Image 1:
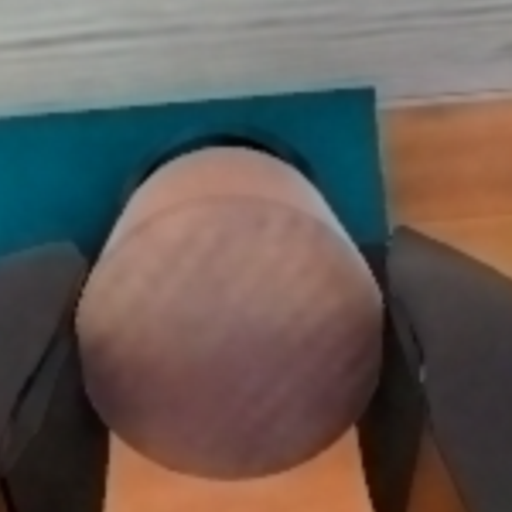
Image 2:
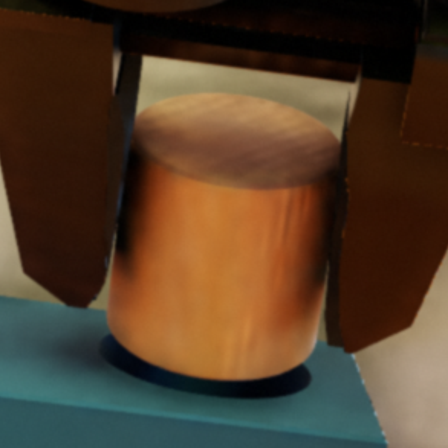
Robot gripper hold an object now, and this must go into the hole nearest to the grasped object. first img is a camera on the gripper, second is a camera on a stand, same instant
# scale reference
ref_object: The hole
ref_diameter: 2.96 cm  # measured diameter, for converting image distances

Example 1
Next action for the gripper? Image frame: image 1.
Swing the object's rear end 12° toward the top of the picture, pivoting on its leading end. Shift the object 2.9 mm toward the top of the picture. Then push it straight in.
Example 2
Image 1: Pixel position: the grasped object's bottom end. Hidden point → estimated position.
[227, 260]
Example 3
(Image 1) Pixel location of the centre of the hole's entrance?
[224, 235]
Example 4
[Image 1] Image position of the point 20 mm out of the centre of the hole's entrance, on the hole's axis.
[229, 244]
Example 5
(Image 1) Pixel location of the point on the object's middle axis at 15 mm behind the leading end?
[229, 300]
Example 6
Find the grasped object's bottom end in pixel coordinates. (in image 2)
[210, 329]
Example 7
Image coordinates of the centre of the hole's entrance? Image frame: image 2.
[204, 361]
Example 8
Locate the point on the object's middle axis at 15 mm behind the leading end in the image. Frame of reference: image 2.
[224, 232]
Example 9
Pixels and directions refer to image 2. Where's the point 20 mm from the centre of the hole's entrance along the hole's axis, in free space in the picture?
[227, 223]
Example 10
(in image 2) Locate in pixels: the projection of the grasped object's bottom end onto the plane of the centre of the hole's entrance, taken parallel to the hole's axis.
[204, 368]
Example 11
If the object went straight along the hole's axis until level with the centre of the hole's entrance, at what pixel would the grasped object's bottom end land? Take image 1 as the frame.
[225, 257]
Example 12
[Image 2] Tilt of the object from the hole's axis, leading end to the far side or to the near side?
Far side
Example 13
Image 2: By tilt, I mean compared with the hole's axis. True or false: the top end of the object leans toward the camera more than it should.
True
